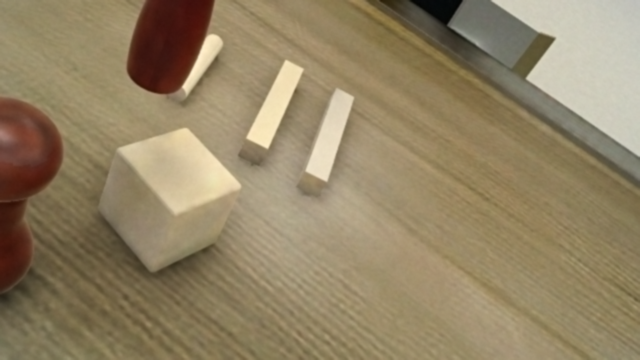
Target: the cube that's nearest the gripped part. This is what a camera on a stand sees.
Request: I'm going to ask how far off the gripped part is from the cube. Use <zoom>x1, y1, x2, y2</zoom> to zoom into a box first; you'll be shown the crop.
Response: <zoom>0, 0, 360, 360</zoom>
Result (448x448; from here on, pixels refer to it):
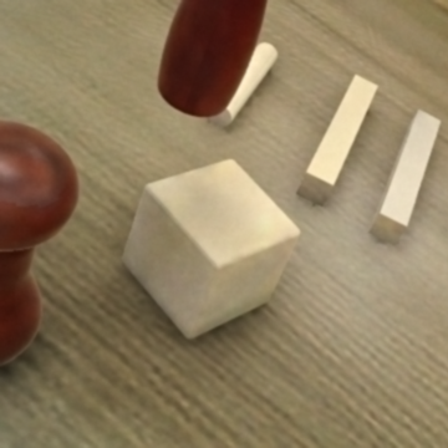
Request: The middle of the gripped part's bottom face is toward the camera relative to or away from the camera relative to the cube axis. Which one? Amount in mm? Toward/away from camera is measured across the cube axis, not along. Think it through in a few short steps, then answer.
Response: Leading end at [192, 94], cube at [226, 207]
Gap along the axis ≈ 24.1 mm
Pushed straight on, it lands at [167, 168]
Its miss has a component of 16.6 px away from the camera
Scale that way ≈ 2.63 px/mm
Offset = 16.6 / 2.63 = 6.3 mm
Answer: Away, 6.3 mm
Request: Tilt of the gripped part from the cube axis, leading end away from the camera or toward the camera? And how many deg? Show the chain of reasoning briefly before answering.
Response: Leading end at [192, 94]
20 mm back along its center line: [217, 26]
If it were straight, that would be at [216, 23]
The difference has a component of 1.6 px toward the camera
At about 2.36 px/mm, that's 1.6 / 2.36 = 0.7 mm
Its tail end leans asin(0.7 / 20) = 2° that way, so its leading end points away from the camera
Answer: Away, 2°
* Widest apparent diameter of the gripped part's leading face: 76 px
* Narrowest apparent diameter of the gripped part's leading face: 44 px
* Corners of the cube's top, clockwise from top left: [143, 182], [233, 155], [303, 231], [218, 266]
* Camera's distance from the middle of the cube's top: 21.5 cm
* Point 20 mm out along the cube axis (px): [250, 148]
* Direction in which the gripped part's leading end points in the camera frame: [-0.43, 0.65, 0.63]
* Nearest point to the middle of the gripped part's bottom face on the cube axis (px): [255, 136]
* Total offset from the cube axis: 17.9 mm
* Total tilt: 2°
